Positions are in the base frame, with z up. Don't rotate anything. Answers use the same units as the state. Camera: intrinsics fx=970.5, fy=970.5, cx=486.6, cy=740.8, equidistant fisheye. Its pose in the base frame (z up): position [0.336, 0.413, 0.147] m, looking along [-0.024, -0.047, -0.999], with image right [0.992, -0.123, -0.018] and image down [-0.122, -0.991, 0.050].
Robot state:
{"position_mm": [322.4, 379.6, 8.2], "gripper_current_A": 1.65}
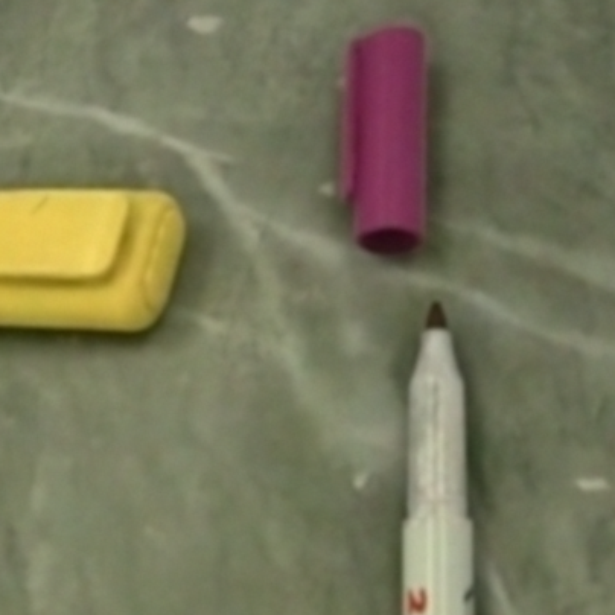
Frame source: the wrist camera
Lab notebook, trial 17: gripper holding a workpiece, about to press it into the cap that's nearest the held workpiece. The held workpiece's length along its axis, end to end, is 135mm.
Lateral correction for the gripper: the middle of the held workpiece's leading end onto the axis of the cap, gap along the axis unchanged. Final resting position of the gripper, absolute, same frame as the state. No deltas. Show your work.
Now at [322.4, 379.6, 8.2]
Move by [-7.1, 0.7, 0.3]
x: 322.4 - 7.1 = 315.3
y: 379.6 + 0.7 = 380.3
z: 8.2 + 0.3 = 8.5
Final answer: [315.3, 380.3, 8.5]
